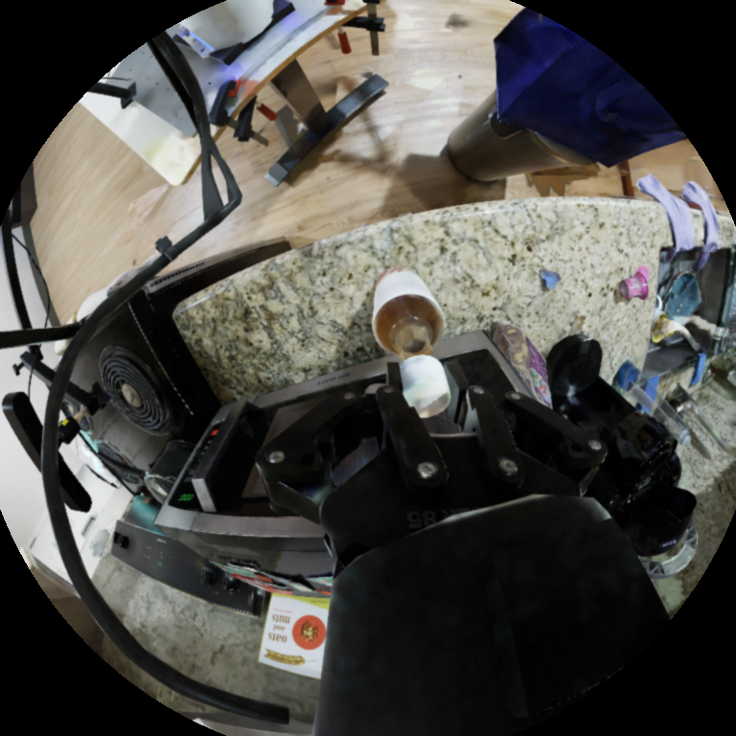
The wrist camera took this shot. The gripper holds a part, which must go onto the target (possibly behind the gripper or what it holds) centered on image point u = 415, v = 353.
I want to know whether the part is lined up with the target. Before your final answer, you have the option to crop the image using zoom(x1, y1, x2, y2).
zoom(350, 320, 470, 440)
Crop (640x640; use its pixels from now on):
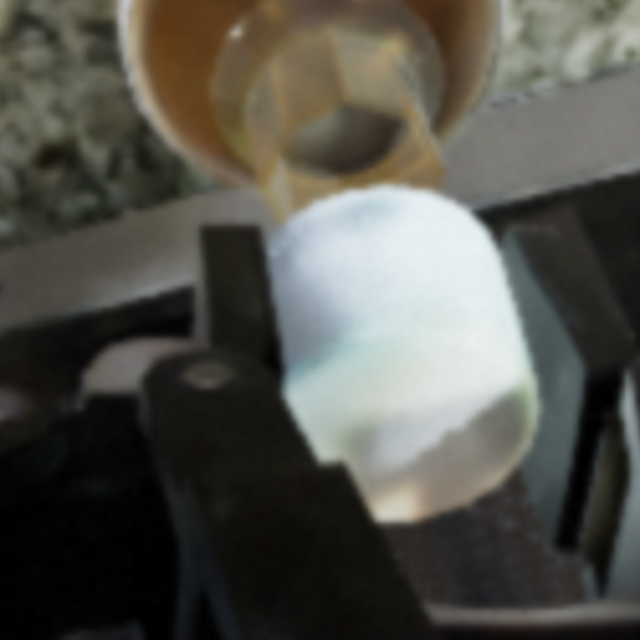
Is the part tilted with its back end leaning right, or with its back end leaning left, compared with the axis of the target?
Left
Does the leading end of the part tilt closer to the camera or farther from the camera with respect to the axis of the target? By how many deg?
Closer, 8°
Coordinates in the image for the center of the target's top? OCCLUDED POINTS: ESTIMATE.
[352, 178]
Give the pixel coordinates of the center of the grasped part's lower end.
[375, 289]
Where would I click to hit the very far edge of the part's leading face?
[397, 378]
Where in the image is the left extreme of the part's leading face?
[249, 315]
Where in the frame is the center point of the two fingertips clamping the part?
[372, 299]
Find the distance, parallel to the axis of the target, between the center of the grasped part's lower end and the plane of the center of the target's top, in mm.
27 mm
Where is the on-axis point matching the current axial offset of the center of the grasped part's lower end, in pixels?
[379, 288]
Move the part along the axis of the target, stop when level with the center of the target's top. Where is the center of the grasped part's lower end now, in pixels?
[349, 179]
